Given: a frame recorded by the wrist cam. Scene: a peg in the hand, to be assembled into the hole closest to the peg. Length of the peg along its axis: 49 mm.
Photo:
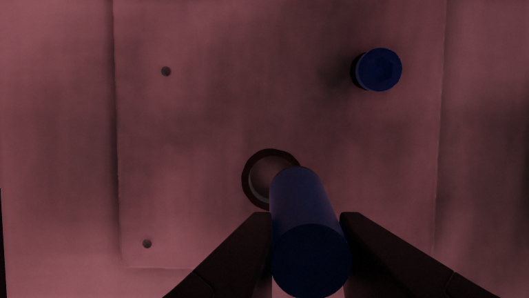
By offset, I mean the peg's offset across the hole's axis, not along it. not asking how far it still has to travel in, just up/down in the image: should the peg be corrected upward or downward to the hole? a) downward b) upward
a
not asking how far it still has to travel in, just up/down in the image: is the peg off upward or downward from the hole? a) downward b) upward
b
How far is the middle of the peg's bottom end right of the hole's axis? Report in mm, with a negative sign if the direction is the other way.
+8
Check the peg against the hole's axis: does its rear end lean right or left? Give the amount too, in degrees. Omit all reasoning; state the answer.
Right, 2.4 degrees
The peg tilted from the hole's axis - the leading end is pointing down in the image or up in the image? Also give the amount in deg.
Up, 4.1 degrees
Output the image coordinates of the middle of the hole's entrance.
(272, 180)
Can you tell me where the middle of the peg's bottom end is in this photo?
(296, 191)
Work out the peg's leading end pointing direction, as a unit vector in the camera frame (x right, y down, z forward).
[0.01, -0.19, 0.98]
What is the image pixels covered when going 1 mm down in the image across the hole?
2.8
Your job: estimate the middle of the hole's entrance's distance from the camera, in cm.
16.5 cm
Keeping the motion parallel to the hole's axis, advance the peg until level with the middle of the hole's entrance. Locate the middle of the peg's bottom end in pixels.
(295, 177)
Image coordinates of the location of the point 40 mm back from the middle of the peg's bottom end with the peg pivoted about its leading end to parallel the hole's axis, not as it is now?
(299, 231)
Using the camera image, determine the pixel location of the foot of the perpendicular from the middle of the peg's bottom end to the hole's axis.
(270, 195)
